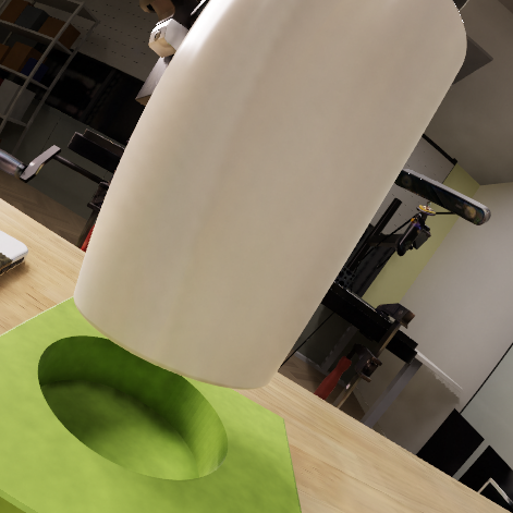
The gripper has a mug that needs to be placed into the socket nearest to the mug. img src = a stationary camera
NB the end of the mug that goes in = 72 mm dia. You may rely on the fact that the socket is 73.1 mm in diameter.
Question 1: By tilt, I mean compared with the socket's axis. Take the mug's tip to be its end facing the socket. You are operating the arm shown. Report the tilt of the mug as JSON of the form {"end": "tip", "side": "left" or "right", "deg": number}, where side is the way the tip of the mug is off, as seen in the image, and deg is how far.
{"end": "tip", "side": "right", "deg": 7}
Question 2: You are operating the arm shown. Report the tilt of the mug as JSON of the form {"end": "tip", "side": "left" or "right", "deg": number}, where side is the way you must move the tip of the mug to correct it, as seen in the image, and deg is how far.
{"end": "tip", "side": "left", "deg": 7}
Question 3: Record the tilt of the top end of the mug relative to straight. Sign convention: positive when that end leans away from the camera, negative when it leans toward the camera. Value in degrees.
5°
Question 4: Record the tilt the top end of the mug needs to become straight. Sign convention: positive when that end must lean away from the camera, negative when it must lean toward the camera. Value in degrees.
-5°
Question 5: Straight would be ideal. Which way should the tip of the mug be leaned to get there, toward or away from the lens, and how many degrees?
Away from the lens, 5°
